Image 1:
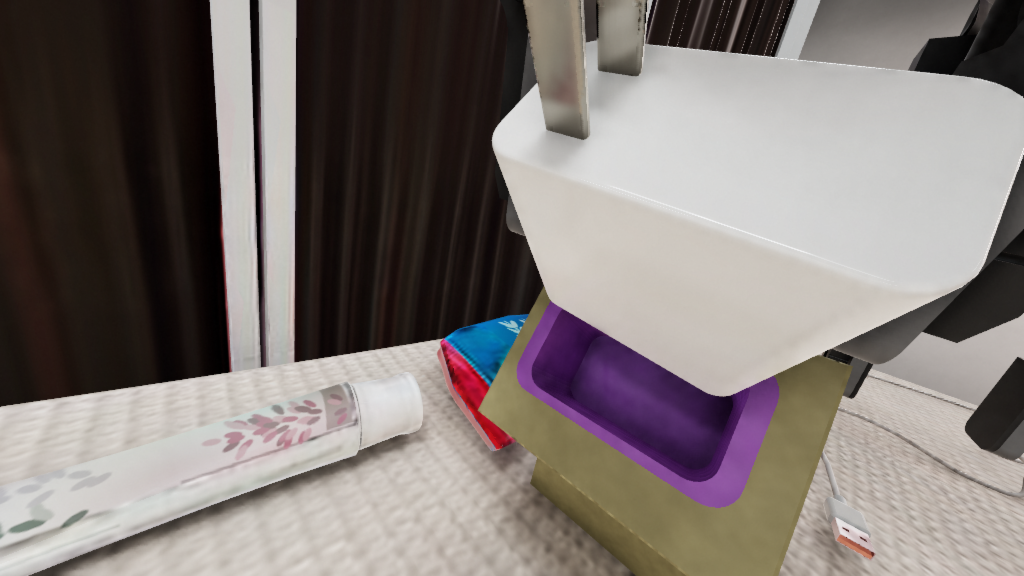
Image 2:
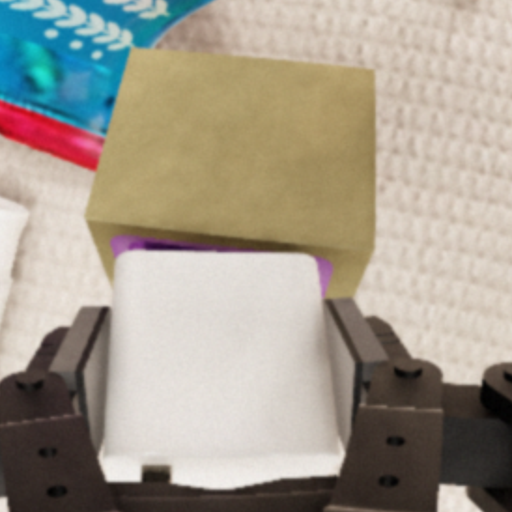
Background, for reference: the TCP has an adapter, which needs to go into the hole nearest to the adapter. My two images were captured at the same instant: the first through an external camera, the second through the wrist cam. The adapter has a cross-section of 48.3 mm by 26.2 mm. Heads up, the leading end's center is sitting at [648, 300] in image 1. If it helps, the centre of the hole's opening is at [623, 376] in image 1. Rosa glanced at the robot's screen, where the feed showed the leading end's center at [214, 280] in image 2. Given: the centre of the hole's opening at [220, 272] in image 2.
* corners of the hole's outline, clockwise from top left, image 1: [567, 298], [757, 373], [708, 494], [524, 379]

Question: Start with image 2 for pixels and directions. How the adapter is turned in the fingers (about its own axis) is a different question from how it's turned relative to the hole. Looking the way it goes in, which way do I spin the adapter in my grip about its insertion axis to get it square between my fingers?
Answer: Counterclockwise
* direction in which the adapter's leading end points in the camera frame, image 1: [0.26, 0.45, 0.86]
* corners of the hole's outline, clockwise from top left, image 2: [125, 239], [316, 260], [305, 301], [138, 281]

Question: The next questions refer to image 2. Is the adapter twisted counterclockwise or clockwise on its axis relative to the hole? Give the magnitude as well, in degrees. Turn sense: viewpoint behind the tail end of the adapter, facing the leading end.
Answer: clockwise, 5 deg

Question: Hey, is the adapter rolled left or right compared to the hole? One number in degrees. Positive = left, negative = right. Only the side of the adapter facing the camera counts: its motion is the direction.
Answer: -5

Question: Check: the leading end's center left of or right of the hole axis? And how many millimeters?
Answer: left, 1.4 mm

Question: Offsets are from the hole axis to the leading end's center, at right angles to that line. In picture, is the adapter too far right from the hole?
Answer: No
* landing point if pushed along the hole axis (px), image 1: [653, 314]
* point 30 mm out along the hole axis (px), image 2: [205, 375]

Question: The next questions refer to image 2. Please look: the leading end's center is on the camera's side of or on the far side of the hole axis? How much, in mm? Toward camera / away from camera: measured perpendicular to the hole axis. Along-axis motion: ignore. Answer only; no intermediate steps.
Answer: camera's side, 18.7 mm

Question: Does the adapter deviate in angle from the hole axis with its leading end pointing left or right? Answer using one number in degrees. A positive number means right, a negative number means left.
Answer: -9
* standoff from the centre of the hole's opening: 10.7 mm

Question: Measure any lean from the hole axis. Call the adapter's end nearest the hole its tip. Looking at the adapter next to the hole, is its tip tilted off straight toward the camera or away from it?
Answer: Its tip is tilted off away from the camera.

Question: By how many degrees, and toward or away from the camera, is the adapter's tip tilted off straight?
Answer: 9 degrees, away from the camera.
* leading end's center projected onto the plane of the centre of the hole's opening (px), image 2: [220, 242]
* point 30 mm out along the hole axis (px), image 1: [595, 351]
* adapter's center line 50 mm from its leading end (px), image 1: [699, 114]

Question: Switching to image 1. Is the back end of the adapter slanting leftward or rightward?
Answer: It slants rightward.
